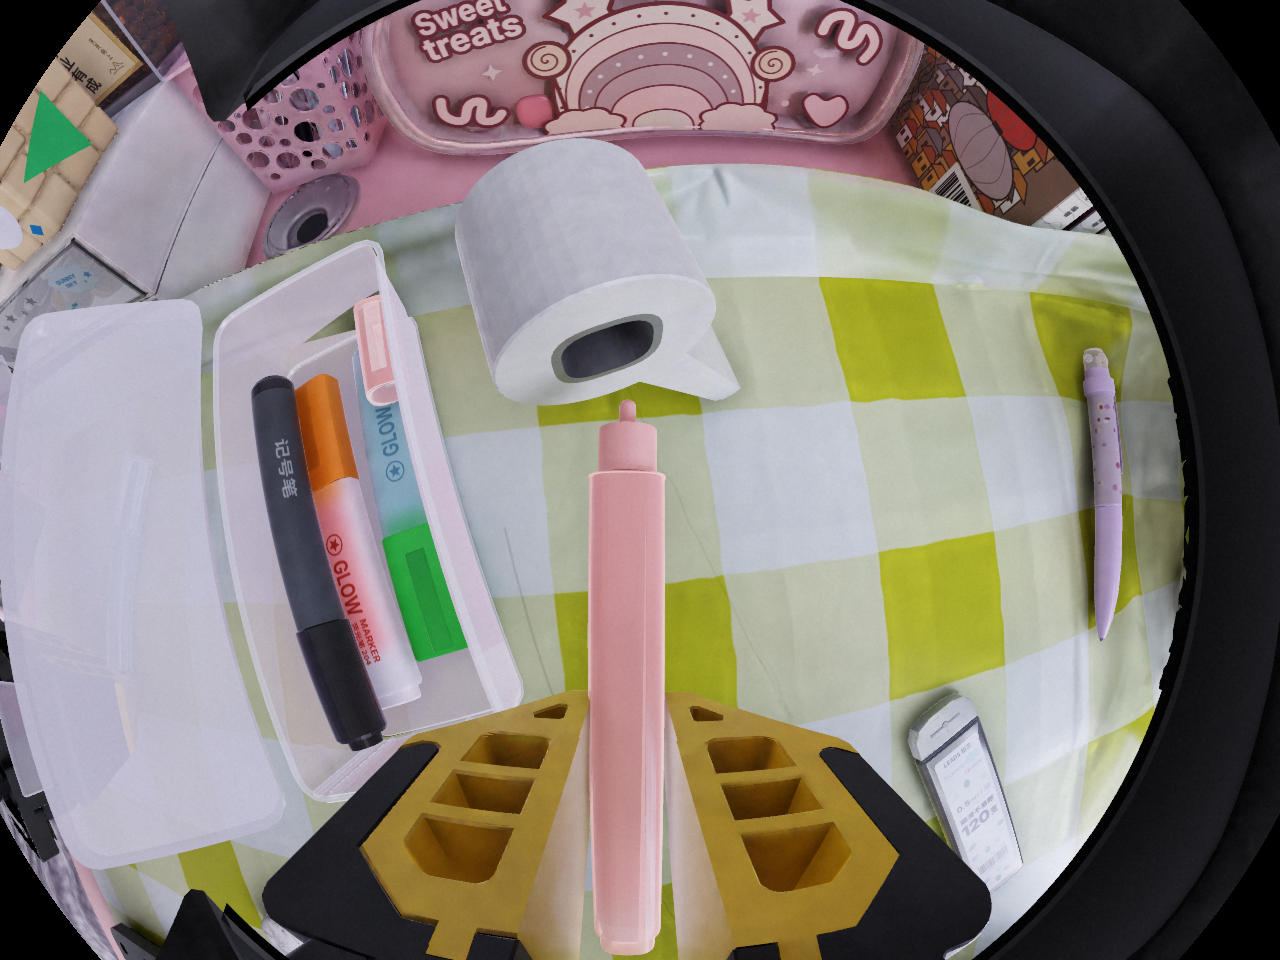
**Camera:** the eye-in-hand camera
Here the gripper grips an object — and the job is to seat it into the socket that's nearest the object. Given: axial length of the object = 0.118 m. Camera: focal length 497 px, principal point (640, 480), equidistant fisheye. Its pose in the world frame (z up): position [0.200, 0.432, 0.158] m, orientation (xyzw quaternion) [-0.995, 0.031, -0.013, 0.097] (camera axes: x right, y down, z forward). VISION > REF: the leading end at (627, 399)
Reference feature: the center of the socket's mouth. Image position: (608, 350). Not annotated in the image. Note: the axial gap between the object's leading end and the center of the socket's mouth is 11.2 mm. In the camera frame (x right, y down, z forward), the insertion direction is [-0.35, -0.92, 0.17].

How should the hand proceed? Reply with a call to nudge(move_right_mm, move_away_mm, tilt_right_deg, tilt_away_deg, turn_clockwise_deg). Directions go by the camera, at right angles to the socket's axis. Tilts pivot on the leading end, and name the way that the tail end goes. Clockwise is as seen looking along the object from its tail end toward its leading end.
nudge(0.0, -1.0, 20, 3, 0)

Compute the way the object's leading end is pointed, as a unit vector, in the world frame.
[0.07, 1.00, 0.00]

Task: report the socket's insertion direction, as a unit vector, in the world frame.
[-0.29, 0.96, 0.00]

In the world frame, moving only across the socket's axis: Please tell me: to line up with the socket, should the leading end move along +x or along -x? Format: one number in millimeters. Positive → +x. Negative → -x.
0

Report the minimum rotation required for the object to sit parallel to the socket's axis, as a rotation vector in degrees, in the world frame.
[0, 0, 21]
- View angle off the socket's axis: 64.8 degrees
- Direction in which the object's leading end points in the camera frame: [0.00, -0.98, 0.20]
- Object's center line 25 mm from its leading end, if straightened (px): (673, 517)
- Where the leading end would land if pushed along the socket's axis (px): (609, 352)
